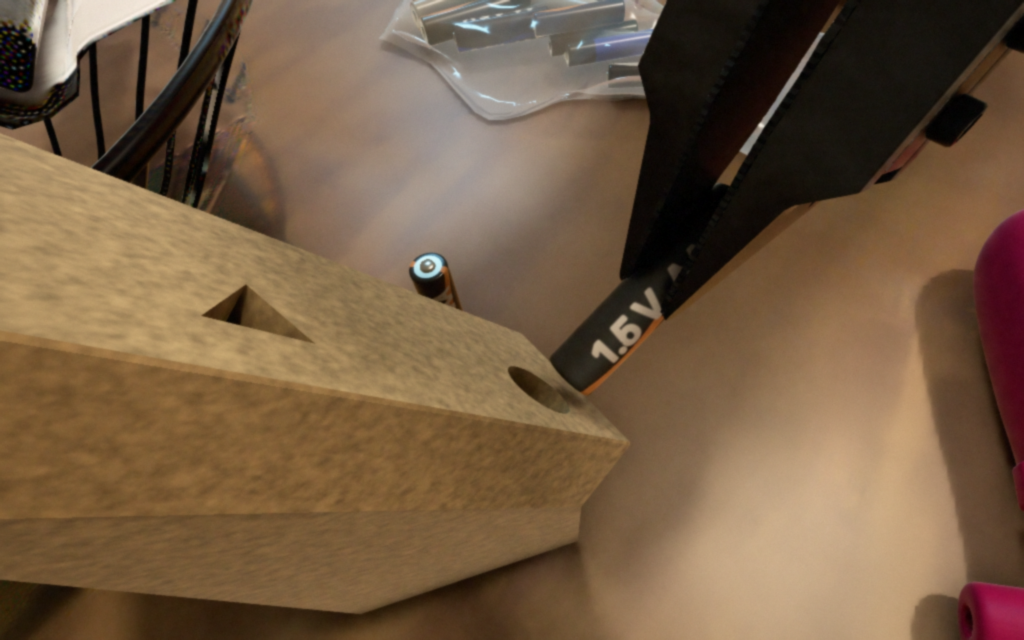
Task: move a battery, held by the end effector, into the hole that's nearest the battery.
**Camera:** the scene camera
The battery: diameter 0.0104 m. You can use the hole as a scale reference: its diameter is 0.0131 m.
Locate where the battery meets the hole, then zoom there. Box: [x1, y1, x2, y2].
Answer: [480, 160, 730, 410]
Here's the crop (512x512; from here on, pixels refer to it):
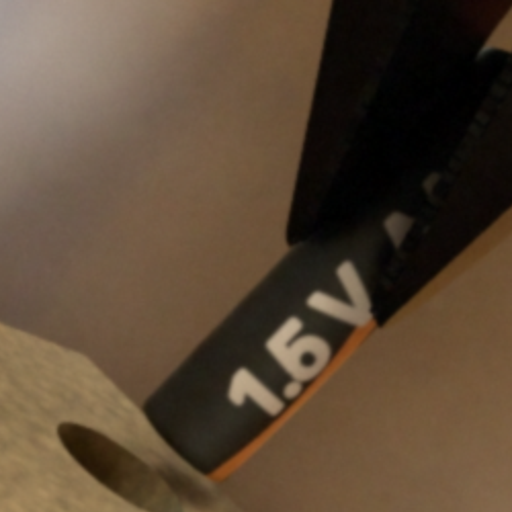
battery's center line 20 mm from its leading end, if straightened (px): (308, 268)
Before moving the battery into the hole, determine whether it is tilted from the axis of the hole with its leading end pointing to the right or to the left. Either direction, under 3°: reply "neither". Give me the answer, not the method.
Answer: left
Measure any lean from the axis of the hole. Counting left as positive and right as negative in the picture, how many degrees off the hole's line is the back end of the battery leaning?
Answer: -8°
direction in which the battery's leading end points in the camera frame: [-0.67, 0.72, 0.16]
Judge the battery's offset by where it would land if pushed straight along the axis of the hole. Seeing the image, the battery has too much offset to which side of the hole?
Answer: The right
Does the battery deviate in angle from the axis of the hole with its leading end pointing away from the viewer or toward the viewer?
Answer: toward
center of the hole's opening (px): (120, 469)
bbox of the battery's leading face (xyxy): [136, 407, 219, 488]
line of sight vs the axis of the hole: 74°
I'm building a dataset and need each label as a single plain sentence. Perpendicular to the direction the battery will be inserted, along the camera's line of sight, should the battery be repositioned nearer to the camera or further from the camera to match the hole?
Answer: It should be repositioned nearer to the camera.
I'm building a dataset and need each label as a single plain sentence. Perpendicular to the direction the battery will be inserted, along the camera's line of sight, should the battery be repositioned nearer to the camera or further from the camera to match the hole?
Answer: It should be repositioned nearer to the camera.
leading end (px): (178, 447)
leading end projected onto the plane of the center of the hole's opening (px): (159, 472)
